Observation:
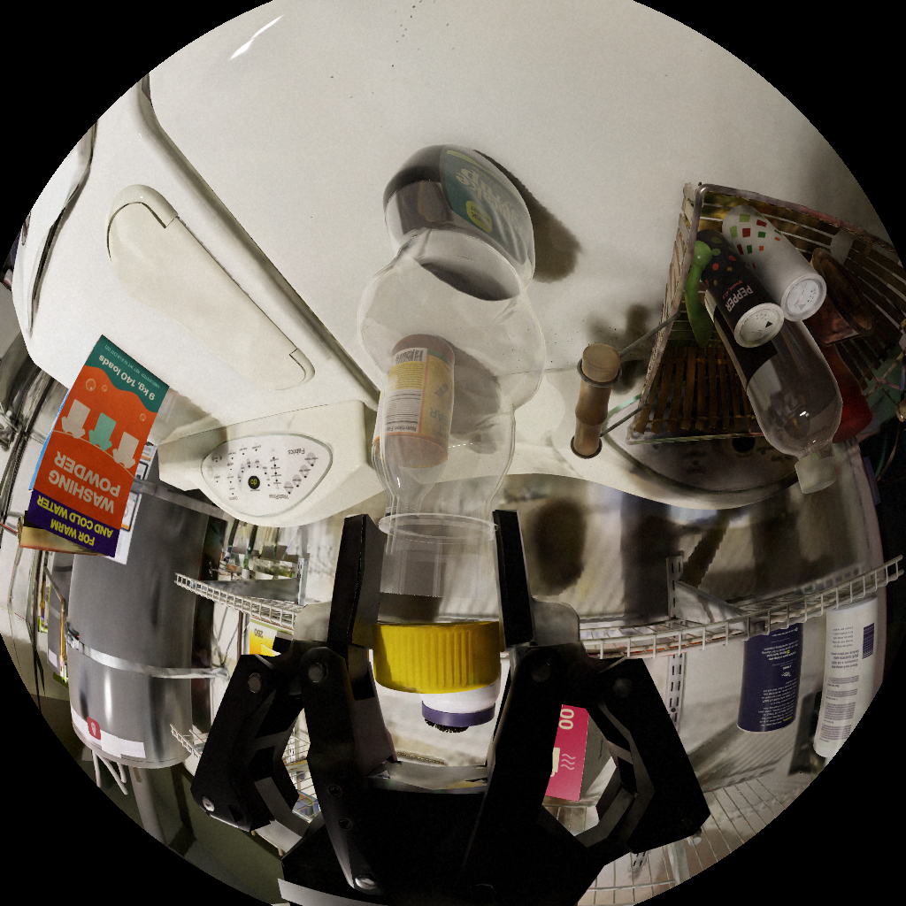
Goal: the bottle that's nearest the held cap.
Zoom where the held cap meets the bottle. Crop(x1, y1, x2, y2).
crop(320, 550, 520, 750)
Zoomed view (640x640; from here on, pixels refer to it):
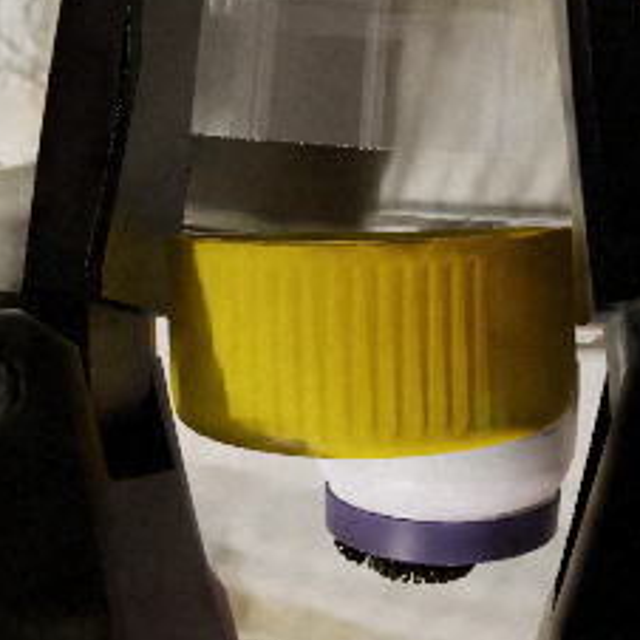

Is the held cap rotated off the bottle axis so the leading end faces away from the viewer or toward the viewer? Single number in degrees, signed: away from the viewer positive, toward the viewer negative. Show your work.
Leading end at (368, 235)
10 mm back along its center line: (372, 346)
If it were straight, that would be at (361, 345)
The difference has a component of 1.2 px toward the viewer
At about 2.03 px/mm, that's 1.2 / 2.03 = 0.6 mm
Its back end leans asin(0.6 / 10) = 3° that way, so its leading end points away from the viewer
So: 3

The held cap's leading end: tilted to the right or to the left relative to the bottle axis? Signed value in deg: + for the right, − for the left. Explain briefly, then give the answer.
Leading end at (368, 235)
10 mm back along its center line: (372, 346)
If it were straight, that would be at (361, 345)
The difference has a component of 10.6 px to the right
At about 11.74 px/mm, that's 10.6 / 11.74 = 0.9 mm
Its back end leans asin(0.9 / 10) = 5° that way, so its leading end points to the left
So: -5

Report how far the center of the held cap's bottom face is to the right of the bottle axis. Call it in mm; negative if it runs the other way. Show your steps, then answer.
Leading end at (368, 235), bottle at (367, 149)
Gap along the axis ≈ 7.7 mm
Pushed straight on, it lands at (374, 149)
Its miss has a component of 6.1 px to the right
Scale that way ≈ 11.82 px/mm
Offset = 6.1 / 11.82 = 0.5 mm
So: 0.5

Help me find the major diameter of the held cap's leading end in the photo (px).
405

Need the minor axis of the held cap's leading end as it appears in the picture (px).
13

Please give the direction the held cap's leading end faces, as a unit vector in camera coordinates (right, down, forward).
[-0.04, -0.88, 0.46]

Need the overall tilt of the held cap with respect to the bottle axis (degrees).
6
